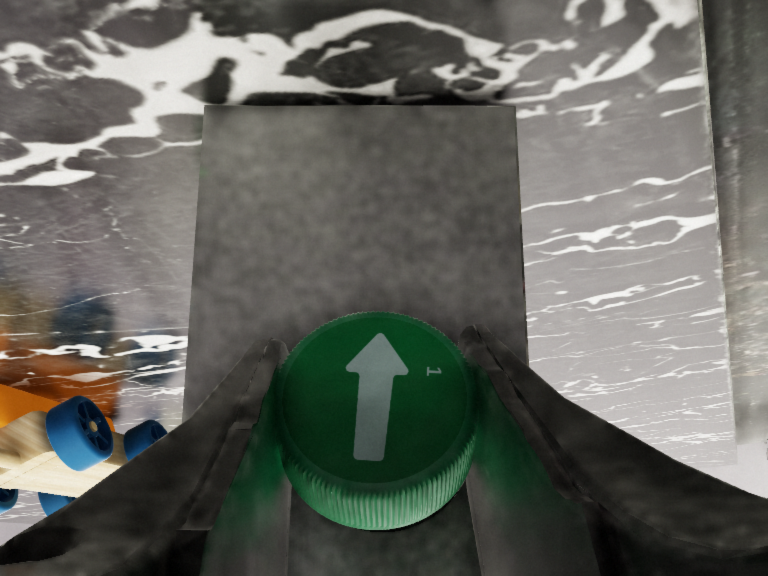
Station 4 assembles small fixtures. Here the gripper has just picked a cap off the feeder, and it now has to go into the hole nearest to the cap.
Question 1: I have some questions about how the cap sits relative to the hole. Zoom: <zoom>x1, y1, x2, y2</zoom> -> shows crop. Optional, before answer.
<zoom>190, 196, 570, 576</zoom>
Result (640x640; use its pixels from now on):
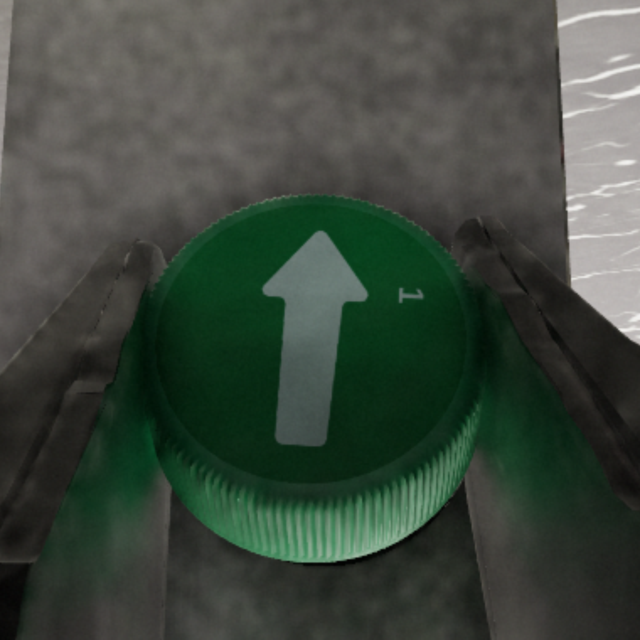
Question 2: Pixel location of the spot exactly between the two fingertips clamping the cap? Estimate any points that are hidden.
(304, 205)
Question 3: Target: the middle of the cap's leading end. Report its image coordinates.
(315, 401)
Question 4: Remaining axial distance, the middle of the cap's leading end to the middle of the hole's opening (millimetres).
Can't tell exactly from nearly end-on: about 16 to 34 mm. A side view would settle it.
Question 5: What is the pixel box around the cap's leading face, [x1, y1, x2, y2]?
[149, 258, 480, 563]
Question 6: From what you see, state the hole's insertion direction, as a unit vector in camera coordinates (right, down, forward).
[0.00, 0.32, 0.95]
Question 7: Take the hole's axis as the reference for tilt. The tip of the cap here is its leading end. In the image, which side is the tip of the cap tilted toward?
Right
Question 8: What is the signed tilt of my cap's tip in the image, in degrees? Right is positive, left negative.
1.7°
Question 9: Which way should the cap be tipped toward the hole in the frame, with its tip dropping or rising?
rising
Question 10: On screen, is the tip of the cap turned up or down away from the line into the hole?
down
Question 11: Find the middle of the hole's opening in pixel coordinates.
(323, 407)
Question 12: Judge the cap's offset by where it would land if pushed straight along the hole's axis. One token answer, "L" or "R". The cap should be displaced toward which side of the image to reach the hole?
R
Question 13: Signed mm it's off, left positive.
0.8 mm
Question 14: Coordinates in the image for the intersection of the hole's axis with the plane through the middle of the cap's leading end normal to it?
(324, 366)
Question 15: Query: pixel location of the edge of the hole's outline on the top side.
(323, 257)
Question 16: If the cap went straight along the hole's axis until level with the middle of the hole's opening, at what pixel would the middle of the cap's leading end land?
(316, 437)
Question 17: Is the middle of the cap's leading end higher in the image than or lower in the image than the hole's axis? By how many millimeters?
lower, 3.2 mm
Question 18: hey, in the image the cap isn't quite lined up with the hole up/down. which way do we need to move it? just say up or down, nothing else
up
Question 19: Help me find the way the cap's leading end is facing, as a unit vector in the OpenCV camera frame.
[0.02, 0.56, 0.83]
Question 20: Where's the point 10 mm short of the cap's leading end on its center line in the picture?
(311, 352)
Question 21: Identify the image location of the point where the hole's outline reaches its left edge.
(169, 407)
